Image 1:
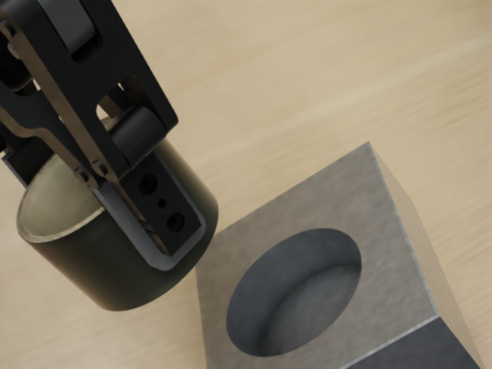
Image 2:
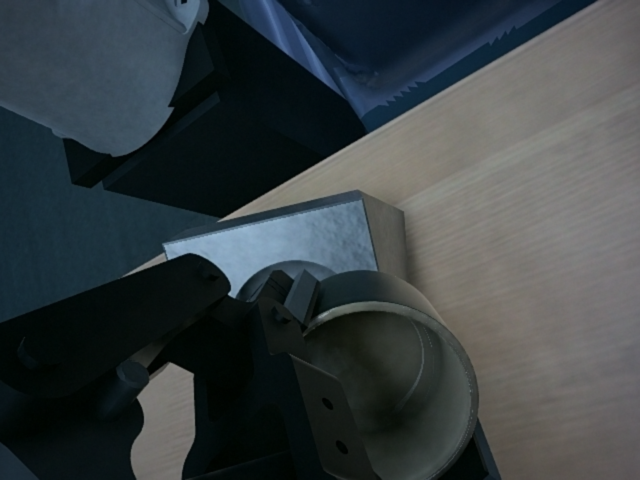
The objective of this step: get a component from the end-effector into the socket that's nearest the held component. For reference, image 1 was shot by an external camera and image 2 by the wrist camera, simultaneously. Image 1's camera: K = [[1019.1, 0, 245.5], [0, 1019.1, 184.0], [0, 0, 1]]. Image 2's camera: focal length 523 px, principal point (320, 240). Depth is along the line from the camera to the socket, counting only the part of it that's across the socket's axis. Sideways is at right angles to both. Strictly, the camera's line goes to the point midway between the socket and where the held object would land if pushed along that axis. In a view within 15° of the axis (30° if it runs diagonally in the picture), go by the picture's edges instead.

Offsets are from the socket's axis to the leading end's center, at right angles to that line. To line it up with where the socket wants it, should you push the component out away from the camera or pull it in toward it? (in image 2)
Push out

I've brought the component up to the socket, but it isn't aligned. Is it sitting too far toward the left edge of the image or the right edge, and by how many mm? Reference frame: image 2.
The right edge, 24.6 mm

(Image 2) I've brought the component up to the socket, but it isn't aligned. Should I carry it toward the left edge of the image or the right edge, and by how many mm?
The left edge, 24.6 mm
